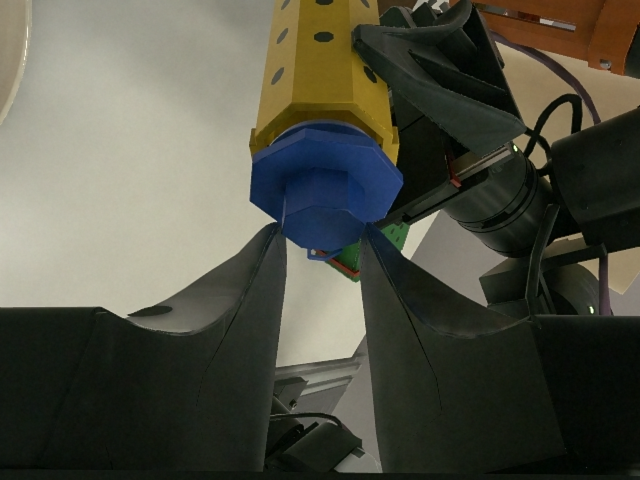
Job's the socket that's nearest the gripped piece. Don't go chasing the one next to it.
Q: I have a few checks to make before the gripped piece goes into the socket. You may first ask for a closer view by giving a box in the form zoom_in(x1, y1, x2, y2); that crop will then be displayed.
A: zoom_in(160, 30, 430, 300)
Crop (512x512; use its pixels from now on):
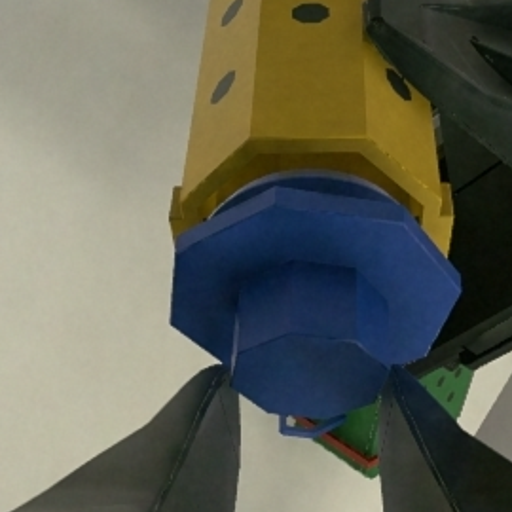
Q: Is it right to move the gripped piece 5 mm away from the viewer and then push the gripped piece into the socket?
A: Not yet. Swing the gripped piece's tail end 4.6° toward the viewer, pivoting on its leading end. Then make that move, and slide it straight in.
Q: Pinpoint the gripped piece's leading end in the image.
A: [311, 241]
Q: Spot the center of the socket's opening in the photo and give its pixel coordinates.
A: [310, 242]
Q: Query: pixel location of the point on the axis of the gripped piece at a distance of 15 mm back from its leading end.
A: [310, 309]
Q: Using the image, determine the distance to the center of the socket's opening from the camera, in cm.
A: 15.8 cm
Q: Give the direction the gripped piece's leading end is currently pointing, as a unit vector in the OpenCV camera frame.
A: [0.02, -0.86, 0.52]
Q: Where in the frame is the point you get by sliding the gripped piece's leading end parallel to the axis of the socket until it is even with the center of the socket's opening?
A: [312, 221]
